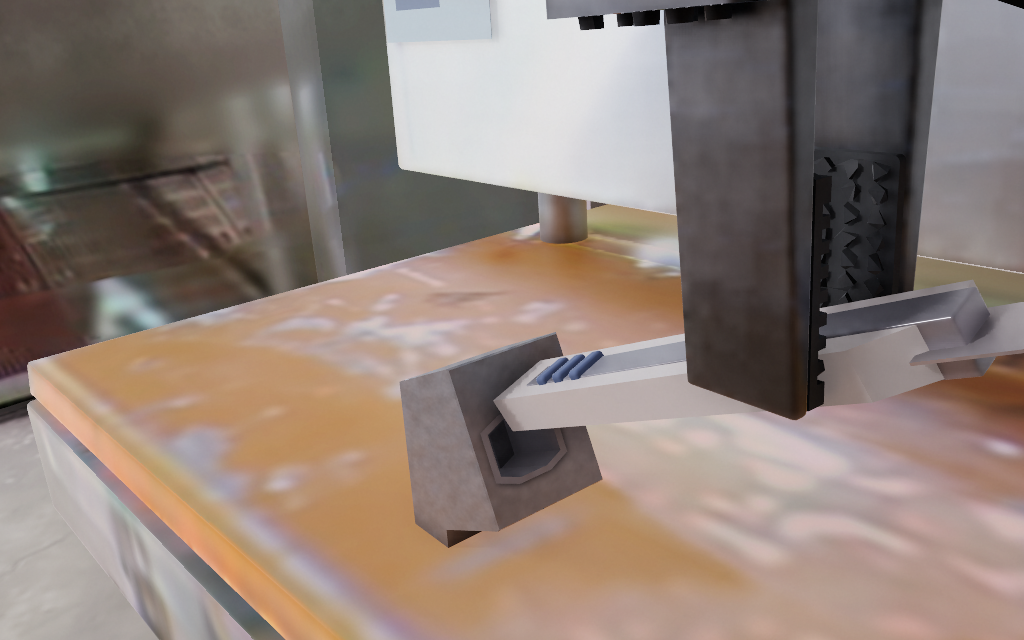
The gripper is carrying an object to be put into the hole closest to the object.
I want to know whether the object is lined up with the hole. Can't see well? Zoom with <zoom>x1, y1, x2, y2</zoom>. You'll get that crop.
<zoom>470, 250, 750, 530</zoom>
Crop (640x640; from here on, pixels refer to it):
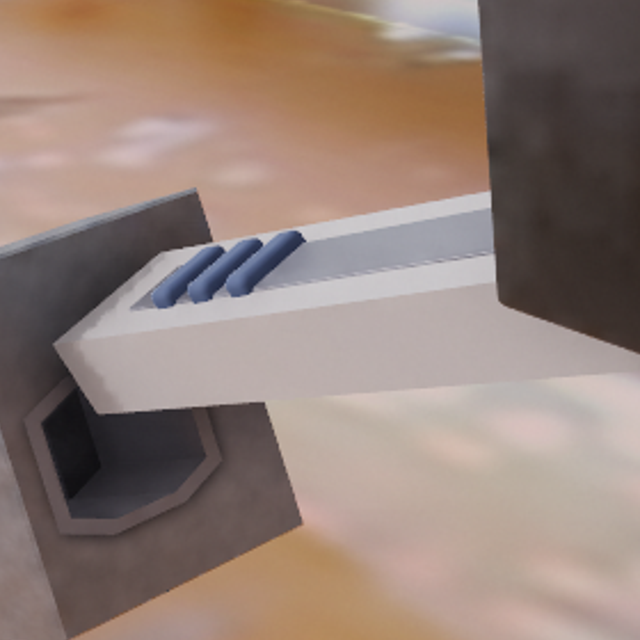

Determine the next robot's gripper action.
Tilt the object's back end 2.5° away from the viewer, pivoting on its leading end. Shift the object 12.5 mm toward the bottom of the picture and 2.1 mm toward the viewer. Then push it straight in.

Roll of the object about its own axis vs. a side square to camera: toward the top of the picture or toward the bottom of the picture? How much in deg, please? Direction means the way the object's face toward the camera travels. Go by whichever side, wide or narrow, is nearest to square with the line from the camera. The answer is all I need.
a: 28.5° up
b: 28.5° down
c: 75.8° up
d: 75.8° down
b

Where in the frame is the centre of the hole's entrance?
(125, 440)

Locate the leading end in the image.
(129, 332)

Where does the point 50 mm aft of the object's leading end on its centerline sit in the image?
(405, 292)

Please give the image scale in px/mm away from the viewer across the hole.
7.0

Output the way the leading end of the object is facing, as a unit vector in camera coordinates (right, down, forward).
[-0.52, 0.15, 0.84]

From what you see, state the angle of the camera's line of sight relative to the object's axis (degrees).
32.9°

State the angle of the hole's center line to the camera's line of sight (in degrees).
34.8°

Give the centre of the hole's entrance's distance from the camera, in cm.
23.7 cm
